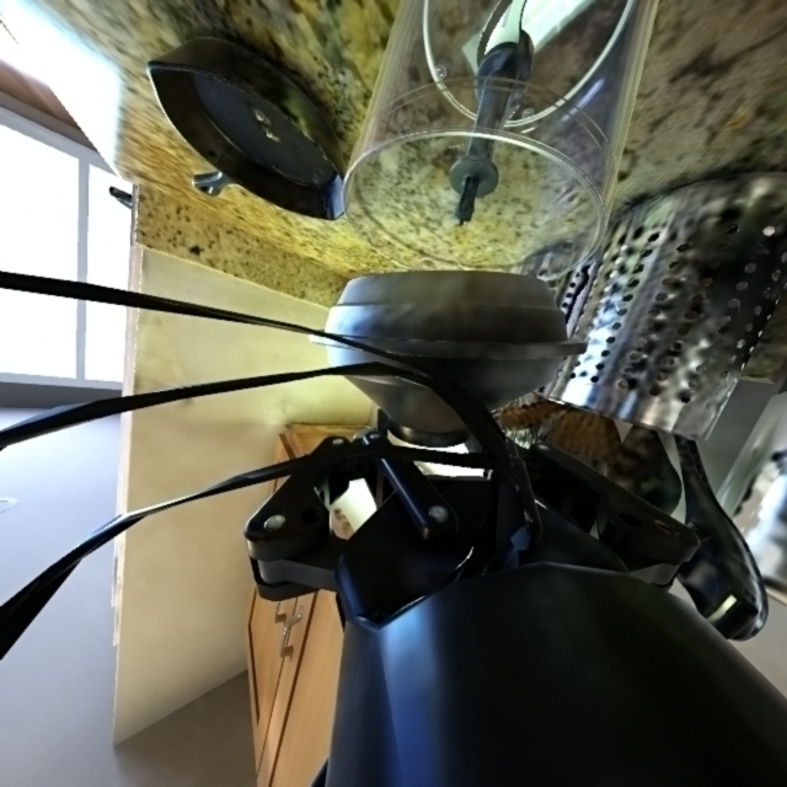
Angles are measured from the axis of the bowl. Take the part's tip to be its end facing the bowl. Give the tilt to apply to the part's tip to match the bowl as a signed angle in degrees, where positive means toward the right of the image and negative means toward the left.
+12°
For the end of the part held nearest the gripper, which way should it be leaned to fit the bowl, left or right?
left
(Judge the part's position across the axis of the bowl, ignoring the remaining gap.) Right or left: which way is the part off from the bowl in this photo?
It's off to the left.
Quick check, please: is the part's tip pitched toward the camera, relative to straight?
Yes
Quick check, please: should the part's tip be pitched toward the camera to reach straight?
No
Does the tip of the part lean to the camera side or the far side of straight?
It leans to the camera side, by 9°.
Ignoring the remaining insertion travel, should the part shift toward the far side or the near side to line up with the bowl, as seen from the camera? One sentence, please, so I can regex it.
It should shift toward the far side.
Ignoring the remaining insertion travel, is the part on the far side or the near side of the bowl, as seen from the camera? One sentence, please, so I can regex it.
It is on the near side.
